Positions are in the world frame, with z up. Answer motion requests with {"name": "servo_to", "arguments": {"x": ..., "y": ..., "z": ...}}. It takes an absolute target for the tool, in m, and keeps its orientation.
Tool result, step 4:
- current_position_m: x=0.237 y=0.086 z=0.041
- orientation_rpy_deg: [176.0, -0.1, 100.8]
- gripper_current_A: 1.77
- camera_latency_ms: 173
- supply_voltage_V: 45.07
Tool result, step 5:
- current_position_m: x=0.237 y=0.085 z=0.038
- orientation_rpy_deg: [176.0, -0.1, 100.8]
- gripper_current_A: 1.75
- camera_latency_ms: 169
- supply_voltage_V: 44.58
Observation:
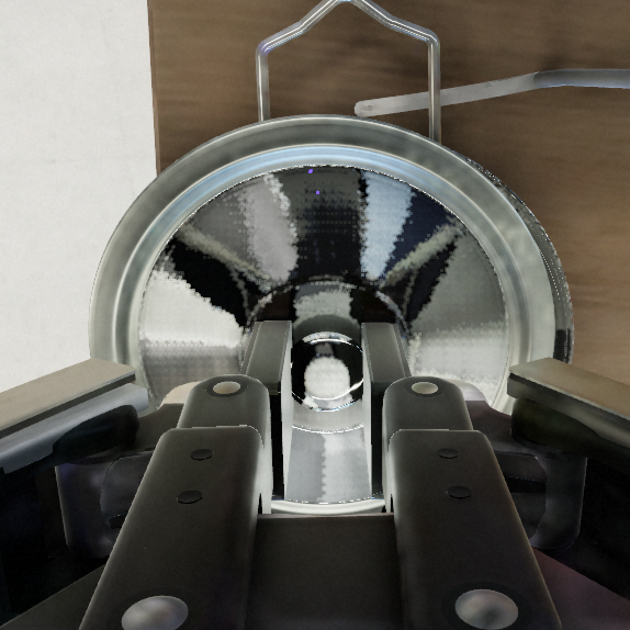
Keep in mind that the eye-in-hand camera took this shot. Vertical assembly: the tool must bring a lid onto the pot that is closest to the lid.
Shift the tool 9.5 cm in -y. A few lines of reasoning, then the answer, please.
Now at x=0.237 y=0.085 z=0.038
Move by x=0.000 y=-0.095 z=0.000
x: 0.237 + 0.000 = 0.237
y: 0.085 - 0.095 = -0.010
z: 0.038 + 0.000 = 0.038
Answer: {"name": "servo_to", "arguments": {"x": 0.237, "y": -0.010, "z": 0.038}}
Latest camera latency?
169 ms
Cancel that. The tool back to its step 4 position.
{"name": "servo_to", "arguments": {"x": 0.237, "y": 0.086, "z": 0.041}}
